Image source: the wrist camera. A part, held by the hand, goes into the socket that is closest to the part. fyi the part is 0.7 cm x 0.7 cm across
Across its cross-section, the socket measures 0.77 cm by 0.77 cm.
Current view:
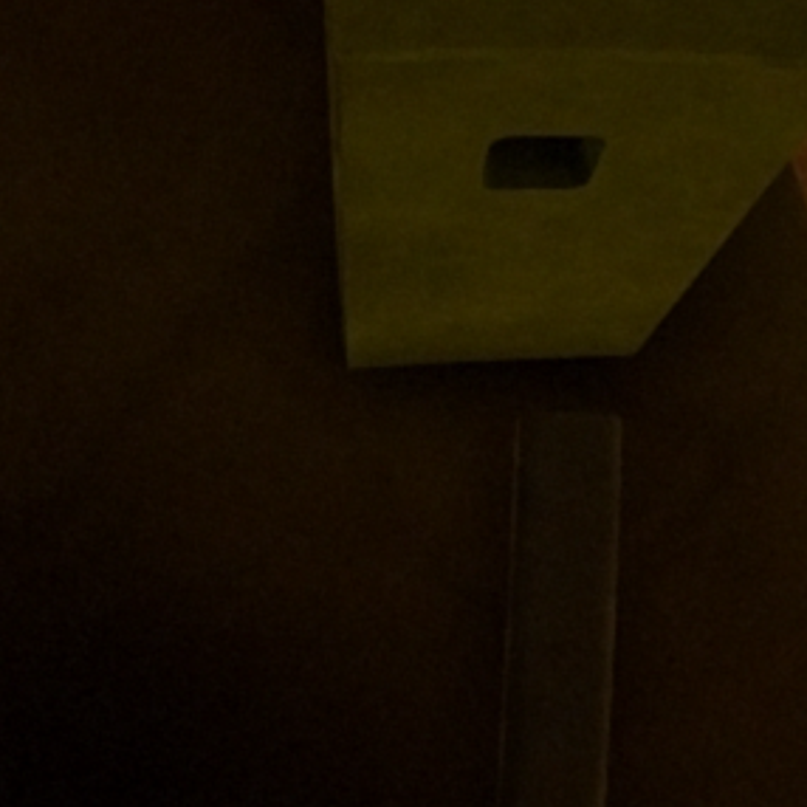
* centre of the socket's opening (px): (541, 163)
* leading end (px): (567, 424)
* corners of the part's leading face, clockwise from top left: (520, 409), (624, 415), (609, 437), (514, 431)
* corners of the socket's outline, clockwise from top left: (491, 136), (610, 136), (586, 188), (478, 190)
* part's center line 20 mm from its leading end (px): (554, 710)
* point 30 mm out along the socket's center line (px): (591, 616)
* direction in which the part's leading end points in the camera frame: [0.06, -1.00, 0.08]
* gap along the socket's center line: 15.9 mm
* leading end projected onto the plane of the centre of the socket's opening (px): (543, 218)
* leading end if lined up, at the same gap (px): (568, 390)

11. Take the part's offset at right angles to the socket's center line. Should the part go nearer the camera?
Yes

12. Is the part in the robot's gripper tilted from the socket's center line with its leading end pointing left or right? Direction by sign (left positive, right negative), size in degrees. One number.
-8

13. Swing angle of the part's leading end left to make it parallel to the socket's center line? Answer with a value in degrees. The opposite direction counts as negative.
8
